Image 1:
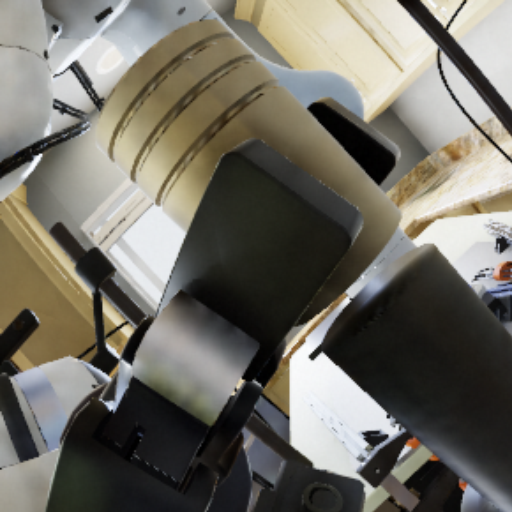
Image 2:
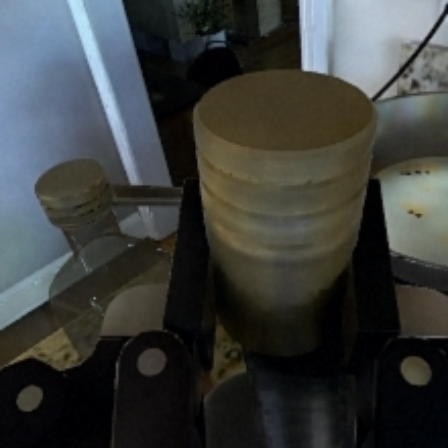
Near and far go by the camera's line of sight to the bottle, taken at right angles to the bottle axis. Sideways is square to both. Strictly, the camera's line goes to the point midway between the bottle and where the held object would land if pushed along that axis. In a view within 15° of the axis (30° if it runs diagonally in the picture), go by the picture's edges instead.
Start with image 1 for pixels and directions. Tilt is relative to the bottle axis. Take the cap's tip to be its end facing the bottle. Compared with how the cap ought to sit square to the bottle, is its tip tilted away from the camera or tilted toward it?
Away from the camera
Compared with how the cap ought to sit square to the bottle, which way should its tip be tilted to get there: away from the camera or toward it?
Toward it
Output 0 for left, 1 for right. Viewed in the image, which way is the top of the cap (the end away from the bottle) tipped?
0
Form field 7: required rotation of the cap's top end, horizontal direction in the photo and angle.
Right, 2.7°
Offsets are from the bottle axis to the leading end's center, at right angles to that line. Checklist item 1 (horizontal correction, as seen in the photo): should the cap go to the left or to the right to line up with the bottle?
Right
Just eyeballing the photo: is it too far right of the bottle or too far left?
It's too far left.
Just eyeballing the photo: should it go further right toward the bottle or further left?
It should go further right.
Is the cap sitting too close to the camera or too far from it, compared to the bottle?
Too far
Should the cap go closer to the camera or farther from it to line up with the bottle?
Closer
